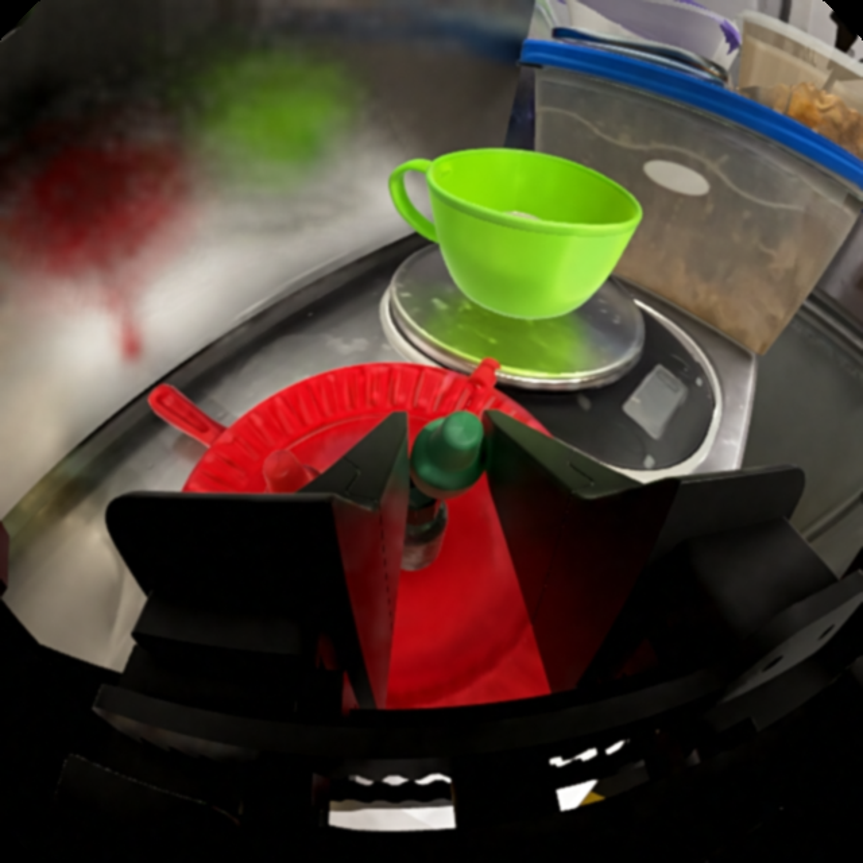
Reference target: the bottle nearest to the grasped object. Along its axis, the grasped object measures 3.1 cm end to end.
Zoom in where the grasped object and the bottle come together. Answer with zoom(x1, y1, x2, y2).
zoom(320, 300, 550, 530)
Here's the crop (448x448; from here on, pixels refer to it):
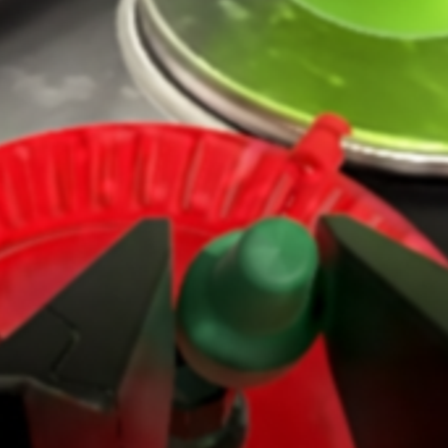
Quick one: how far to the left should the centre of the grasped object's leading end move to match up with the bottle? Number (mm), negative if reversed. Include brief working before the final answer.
Leading end at [243, 322], bottle at [186, 365]
Gap along the axis ≈ 11.1 mm
Pushed straight on, it lands at [239, 360]
Its miss has a component of 53.2 px to the right
Scale that way ≈ 6.41 px/mm
Offset = 53.2 / 6.41 = 8.3 mm
So: 8.3
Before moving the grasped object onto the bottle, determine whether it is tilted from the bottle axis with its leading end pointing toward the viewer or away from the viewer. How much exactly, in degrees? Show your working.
If it were straight, the grasped object would be seen about 33° from end-on
It's seen about 16° from end-on
Its rear end leans 33 - 16 = 17° toward the viewer, so its leading end points away from the viewer
So: Away, 17°
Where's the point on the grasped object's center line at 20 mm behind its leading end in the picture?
[256, 278]
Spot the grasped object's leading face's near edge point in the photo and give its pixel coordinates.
[240, 392]
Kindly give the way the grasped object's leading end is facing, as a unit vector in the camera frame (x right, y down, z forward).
[-0.05, 0.34, 0.94]
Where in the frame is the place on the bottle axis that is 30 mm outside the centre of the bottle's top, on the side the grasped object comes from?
[183, 246]
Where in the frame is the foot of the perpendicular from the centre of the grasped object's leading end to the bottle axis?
[185, 327]
